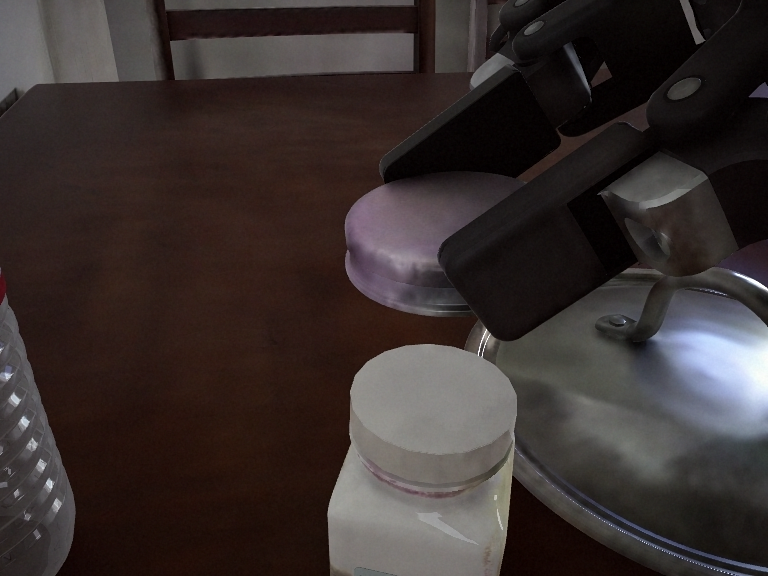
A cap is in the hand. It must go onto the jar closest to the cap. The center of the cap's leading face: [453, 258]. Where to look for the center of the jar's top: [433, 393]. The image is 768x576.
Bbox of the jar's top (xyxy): [350, 343, 517, 454]
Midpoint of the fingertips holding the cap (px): [425, 251]
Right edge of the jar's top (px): [517, 401]
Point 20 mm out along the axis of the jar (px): [439, 321]
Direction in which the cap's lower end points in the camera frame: [0.07, 0.86, 0.51]
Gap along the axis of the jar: 35.4 mm
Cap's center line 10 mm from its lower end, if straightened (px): [457, 213]
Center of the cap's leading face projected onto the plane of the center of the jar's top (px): [441, 391]

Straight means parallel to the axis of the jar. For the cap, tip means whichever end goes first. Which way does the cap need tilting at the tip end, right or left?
Left
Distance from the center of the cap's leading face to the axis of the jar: 2.0 mm
